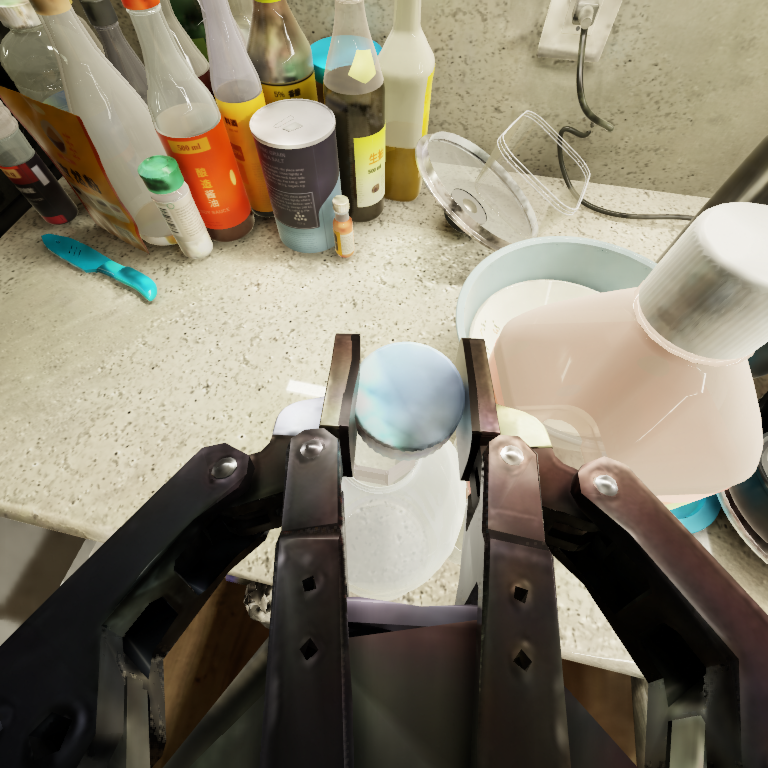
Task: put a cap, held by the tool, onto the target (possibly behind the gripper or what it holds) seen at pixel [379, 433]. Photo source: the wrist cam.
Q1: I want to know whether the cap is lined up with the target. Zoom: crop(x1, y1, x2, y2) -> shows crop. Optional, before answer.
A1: crop(260, 290, 510, 540)
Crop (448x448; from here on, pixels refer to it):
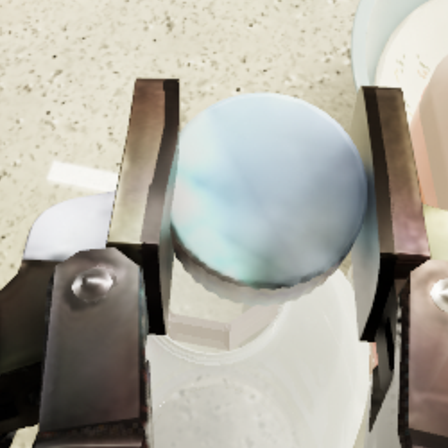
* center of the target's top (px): (213, 256)
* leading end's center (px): (259, 211)
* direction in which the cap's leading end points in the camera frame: [-0.01, 0.35, 0.94]
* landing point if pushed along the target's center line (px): (257, 225)
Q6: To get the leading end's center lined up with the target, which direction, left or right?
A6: left
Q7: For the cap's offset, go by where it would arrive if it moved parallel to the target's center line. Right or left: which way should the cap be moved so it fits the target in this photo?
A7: left
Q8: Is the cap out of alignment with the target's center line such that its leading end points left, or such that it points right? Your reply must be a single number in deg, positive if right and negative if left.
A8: -1
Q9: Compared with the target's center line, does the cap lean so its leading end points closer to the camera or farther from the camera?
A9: farther
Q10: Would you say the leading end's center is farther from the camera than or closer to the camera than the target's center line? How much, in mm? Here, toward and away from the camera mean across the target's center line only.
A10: farther, 6.4 mm
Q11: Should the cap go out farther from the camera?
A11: No
